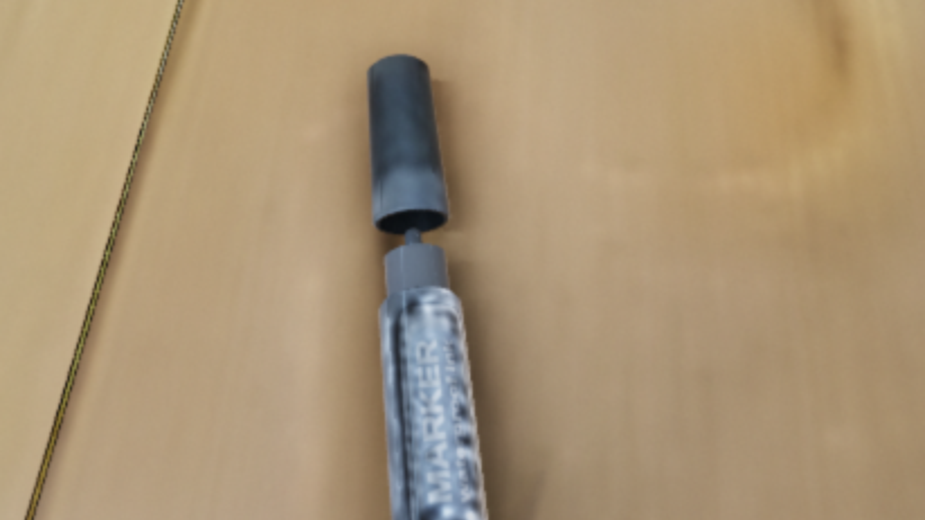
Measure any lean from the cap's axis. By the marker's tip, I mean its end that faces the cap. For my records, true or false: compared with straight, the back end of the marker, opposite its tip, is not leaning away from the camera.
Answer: True

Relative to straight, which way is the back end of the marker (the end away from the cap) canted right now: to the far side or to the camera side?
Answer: Camera side
